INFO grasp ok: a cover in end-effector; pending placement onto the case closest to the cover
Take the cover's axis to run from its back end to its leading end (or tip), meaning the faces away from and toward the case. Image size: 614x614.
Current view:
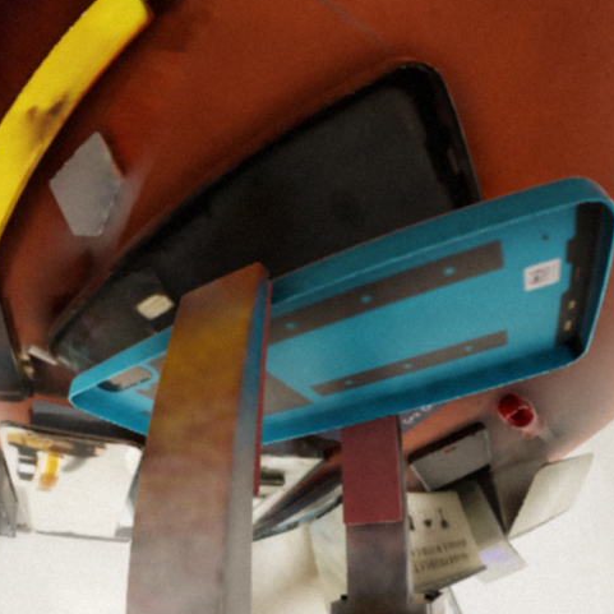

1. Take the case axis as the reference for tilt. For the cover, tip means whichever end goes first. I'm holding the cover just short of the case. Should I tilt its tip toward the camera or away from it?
Away from the camera.
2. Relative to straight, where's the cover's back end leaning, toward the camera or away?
It's leaning away from the camera.
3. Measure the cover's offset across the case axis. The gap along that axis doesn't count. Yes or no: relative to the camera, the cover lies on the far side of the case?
Yes
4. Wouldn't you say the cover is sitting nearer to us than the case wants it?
No
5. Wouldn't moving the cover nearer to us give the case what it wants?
Yes
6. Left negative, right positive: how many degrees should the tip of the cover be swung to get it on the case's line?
-12°
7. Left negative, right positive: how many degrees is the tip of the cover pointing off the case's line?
12°
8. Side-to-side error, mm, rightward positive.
11.3 mm
